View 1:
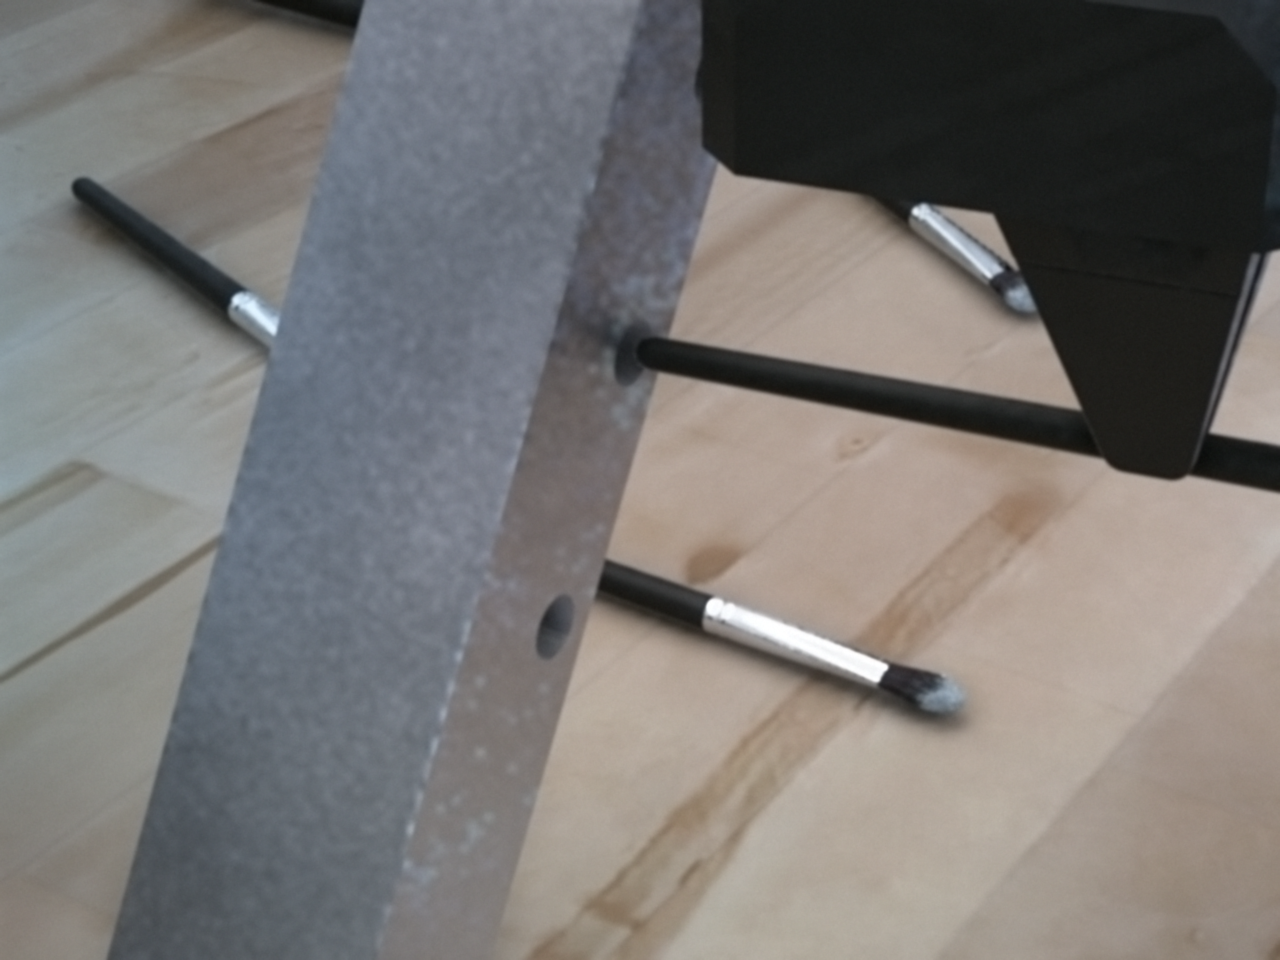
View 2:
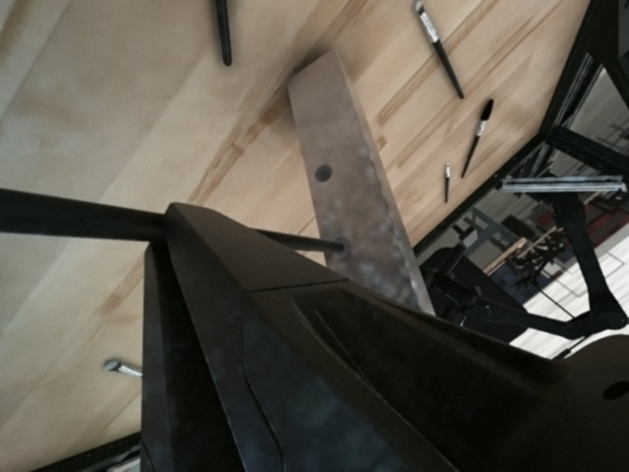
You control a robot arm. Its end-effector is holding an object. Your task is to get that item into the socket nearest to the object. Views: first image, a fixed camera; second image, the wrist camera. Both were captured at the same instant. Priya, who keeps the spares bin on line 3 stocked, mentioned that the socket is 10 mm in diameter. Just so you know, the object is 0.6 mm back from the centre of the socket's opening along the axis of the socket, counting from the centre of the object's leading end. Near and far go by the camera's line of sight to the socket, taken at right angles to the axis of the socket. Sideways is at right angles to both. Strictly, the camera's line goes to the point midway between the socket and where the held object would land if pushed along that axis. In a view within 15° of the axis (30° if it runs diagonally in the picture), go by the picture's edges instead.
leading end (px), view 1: [637, 350]
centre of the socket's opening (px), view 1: [633, 353]
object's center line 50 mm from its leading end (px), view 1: [979, 413]
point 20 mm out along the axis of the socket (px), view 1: [756, 393]
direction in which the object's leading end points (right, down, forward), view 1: [-0.93, -0.18, 0.33]
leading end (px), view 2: [341, 247]
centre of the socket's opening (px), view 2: [341, 247]
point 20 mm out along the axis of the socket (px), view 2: [321, 236]
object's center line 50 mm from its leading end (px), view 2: [261, 239]
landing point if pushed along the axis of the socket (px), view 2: [342, 248]
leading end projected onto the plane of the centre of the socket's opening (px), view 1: [633, 349]

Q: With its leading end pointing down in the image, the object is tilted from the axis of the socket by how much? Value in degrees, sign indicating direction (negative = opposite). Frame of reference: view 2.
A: -10

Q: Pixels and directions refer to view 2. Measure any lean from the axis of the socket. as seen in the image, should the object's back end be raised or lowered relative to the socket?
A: it should be raised.

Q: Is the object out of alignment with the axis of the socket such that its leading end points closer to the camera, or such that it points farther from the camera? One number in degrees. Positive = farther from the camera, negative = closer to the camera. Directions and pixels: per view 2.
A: -1

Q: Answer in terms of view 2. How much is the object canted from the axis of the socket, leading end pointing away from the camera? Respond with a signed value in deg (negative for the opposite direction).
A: -1

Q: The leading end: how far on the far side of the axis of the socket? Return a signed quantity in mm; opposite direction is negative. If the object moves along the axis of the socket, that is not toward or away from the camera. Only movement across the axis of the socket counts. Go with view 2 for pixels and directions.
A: -0.6

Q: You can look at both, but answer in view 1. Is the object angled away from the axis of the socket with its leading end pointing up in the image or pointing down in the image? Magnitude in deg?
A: down, 7°

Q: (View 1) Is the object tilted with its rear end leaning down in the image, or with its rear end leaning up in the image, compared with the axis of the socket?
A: up
